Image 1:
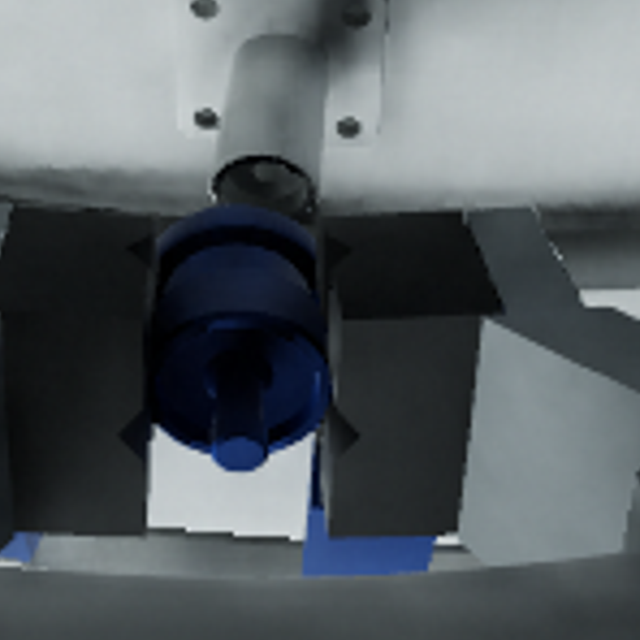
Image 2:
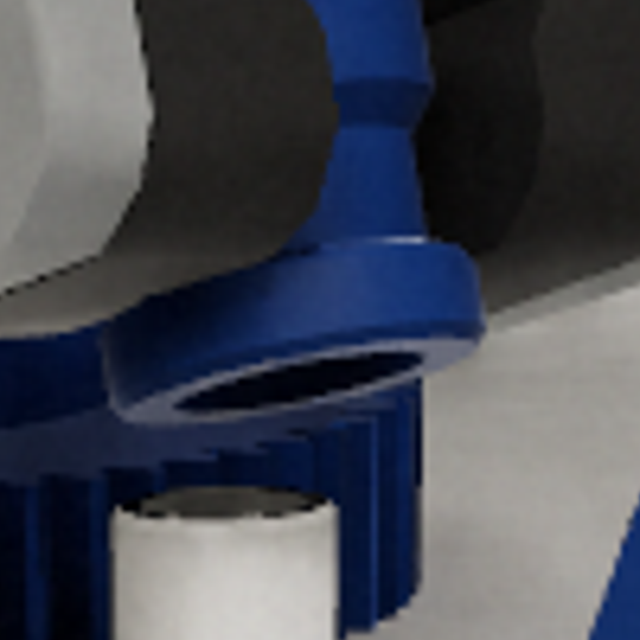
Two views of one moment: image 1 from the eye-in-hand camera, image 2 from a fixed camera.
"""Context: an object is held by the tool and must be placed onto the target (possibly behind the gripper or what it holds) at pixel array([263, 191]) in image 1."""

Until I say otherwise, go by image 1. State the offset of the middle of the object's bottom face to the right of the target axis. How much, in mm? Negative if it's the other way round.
-1.1
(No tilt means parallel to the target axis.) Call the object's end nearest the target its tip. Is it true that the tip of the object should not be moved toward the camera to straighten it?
No
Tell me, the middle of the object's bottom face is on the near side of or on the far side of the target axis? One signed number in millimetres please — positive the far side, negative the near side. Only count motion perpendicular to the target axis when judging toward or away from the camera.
5.1
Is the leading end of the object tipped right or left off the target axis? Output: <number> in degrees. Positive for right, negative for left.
-5
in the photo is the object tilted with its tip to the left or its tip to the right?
left
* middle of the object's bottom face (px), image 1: [235, 279]
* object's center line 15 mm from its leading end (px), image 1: [238, 393]
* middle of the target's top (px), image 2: [223, 503]
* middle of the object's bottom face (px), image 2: [299, 382]
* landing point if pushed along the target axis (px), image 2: [299, 522]
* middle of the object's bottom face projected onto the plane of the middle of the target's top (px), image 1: [242, 233]
